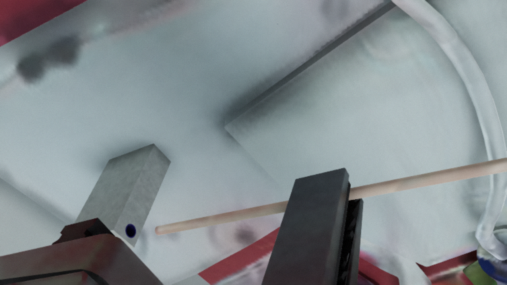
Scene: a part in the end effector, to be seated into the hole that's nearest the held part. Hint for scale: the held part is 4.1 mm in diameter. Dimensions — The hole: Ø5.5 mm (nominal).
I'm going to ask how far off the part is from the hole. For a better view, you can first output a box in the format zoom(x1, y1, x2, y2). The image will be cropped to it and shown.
zoom(100, 155, 230, 285)
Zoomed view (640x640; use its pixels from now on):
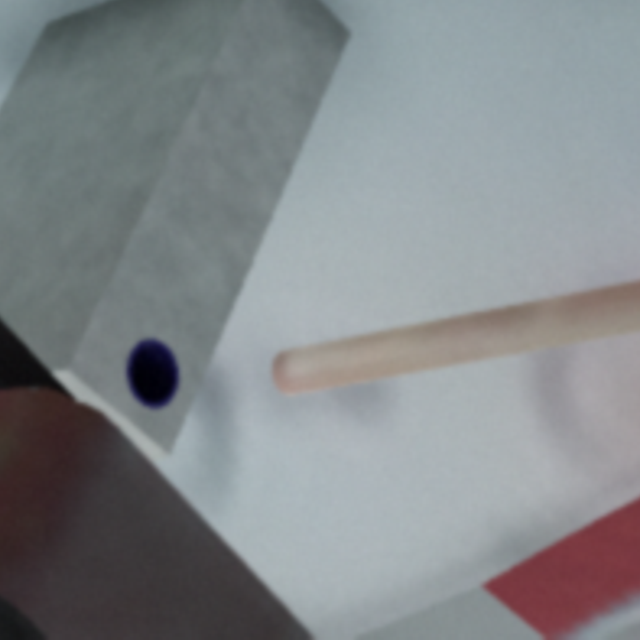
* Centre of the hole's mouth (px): (153, 373)
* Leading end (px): (284, 373)
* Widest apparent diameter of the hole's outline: 58 px
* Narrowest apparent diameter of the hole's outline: 43 px
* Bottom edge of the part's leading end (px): (288, 396)
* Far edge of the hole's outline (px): (174, 369)
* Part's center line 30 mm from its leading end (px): (542, 324)
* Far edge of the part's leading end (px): (300, 369)
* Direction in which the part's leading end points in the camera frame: [-0.83, 0.23, 0.50]
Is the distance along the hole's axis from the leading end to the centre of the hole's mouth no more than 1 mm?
No
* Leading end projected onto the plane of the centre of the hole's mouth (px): (158, 399)
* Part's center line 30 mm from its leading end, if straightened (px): (541, 319)
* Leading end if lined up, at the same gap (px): (278, 346)
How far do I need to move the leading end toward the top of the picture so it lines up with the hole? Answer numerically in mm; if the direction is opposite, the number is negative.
2.5
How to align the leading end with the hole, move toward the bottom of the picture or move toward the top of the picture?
Up
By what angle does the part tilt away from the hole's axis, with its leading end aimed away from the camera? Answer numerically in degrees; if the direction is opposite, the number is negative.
0.1
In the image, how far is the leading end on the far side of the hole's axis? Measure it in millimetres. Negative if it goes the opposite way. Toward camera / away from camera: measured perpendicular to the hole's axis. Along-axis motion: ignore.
0.1
